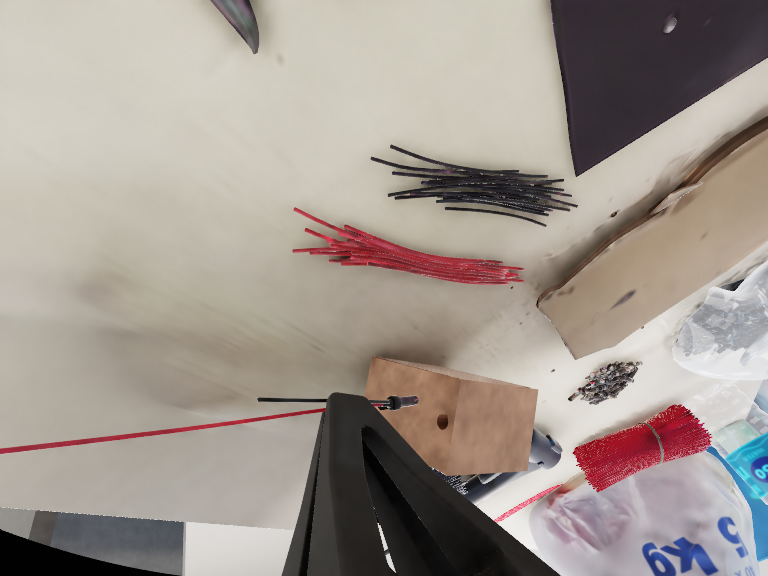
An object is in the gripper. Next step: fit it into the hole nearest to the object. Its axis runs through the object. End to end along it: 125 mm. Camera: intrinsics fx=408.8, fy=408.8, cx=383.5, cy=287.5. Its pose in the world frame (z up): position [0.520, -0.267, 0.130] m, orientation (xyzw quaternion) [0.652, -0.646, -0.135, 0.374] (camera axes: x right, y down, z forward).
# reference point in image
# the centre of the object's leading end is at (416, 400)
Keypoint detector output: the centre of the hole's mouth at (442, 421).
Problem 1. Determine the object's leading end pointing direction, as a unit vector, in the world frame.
[-0.44, -0.88, -0.17]

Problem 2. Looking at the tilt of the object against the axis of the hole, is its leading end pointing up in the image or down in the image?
up

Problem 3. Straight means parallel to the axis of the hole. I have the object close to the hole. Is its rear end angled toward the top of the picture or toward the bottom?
Bottom

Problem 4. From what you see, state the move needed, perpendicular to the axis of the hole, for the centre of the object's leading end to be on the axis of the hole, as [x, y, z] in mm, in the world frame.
[-3.6, 1.7, 6.6]

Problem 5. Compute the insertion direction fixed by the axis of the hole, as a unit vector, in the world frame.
[-0.43, -0.90, 0.00]

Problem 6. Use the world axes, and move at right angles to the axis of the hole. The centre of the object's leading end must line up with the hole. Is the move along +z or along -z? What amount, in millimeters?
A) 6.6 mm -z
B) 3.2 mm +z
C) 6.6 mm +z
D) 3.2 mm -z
C

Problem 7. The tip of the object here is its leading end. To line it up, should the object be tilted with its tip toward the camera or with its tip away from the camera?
Tilt it 7° with its tip toward the camera.

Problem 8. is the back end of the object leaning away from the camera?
no

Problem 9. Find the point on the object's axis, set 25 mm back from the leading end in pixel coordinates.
(370, 405)

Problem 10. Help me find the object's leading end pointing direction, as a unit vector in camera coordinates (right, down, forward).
[0.72, 0.11, 0.68]

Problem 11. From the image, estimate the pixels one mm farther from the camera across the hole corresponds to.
1.7

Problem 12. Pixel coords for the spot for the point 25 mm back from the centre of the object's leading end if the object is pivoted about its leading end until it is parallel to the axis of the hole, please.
(366, 395)
